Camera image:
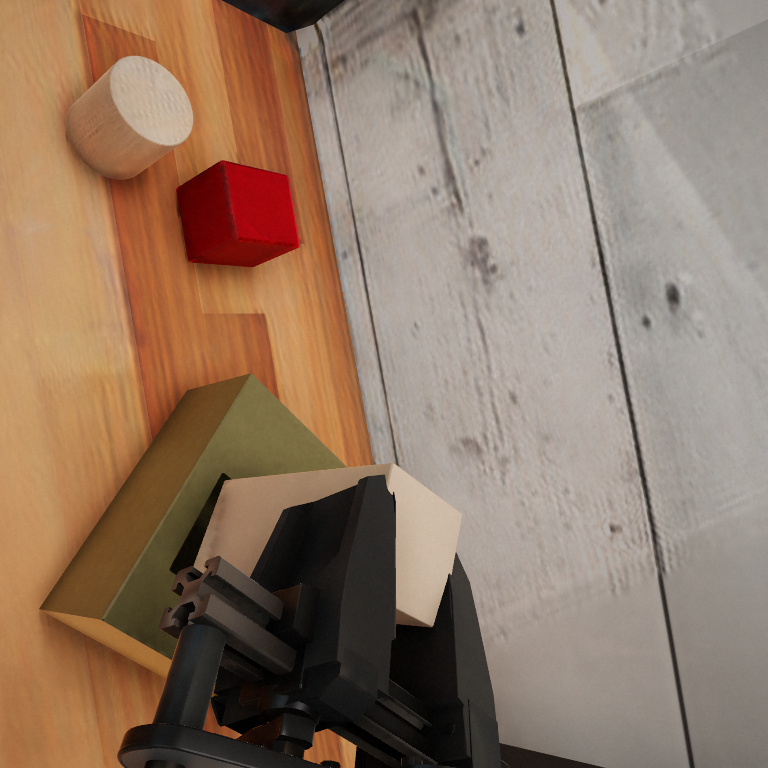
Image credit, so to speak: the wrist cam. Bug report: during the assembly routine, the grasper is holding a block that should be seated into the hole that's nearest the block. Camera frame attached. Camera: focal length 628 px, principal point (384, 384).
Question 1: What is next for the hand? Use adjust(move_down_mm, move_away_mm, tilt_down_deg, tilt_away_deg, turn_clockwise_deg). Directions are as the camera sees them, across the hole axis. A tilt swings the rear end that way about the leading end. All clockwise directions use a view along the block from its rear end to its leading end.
adjust(-0.1, -0.1, 0, 0, 9)
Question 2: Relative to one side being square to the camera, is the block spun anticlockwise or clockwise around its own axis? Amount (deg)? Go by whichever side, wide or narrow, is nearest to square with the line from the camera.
21 degrees clockwise
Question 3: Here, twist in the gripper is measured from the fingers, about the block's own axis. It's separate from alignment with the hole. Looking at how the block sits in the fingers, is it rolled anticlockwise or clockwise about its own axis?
anticlockwise
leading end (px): (245, 547)
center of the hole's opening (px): (235, 547)
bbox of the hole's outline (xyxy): [167, 471, 292, 623]
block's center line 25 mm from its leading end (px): (303, 547)
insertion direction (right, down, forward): [-0.76, 0.16, 0.63]
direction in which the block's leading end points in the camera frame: [-0.76, 0.16, 0.63]
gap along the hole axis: 4.6 mm
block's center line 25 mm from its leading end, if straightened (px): (303, 548)
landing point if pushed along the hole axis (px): (235, 547)
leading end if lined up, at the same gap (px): (245, 547)
